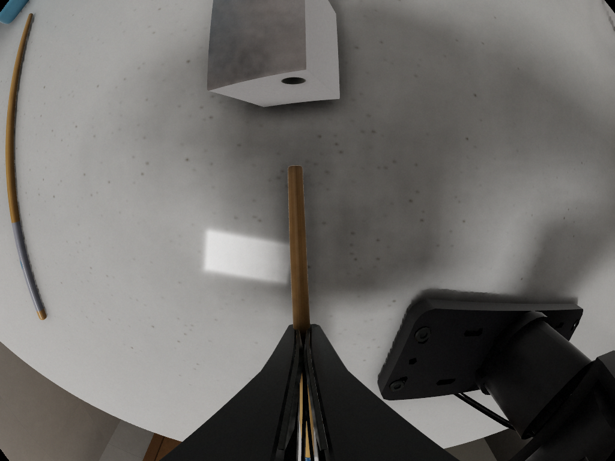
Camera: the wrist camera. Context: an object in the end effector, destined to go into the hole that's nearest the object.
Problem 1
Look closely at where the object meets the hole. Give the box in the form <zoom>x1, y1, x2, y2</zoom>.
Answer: <zoom>170, 40, 450, 320</zoom>
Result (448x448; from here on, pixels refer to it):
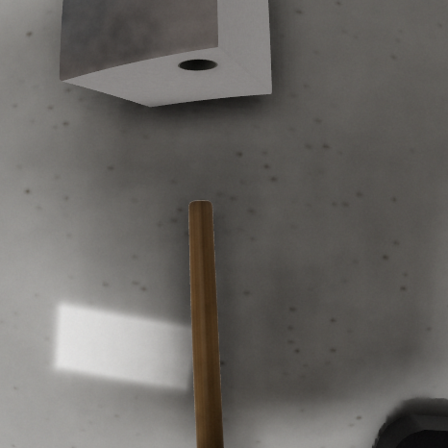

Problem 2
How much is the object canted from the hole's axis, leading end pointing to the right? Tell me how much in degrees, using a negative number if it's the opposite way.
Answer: 0

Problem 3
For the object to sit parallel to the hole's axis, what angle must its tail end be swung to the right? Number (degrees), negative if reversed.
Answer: 0

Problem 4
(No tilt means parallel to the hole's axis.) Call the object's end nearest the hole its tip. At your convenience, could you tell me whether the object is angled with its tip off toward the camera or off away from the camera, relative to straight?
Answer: Toward

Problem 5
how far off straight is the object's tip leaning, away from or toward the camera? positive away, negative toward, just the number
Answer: -2°

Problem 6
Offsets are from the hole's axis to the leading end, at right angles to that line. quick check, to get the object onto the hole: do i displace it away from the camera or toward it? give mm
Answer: away from the camera, 2.1 mm
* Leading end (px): [200, 200]
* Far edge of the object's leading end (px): [200, 199]
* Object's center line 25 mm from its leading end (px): [205, 334]
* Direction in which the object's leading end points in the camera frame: [-0.02, -0.95, -0.30]
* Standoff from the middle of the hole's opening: 25.3 mm
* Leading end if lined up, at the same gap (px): [200, 200]
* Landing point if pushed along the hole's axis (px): [197, 61]
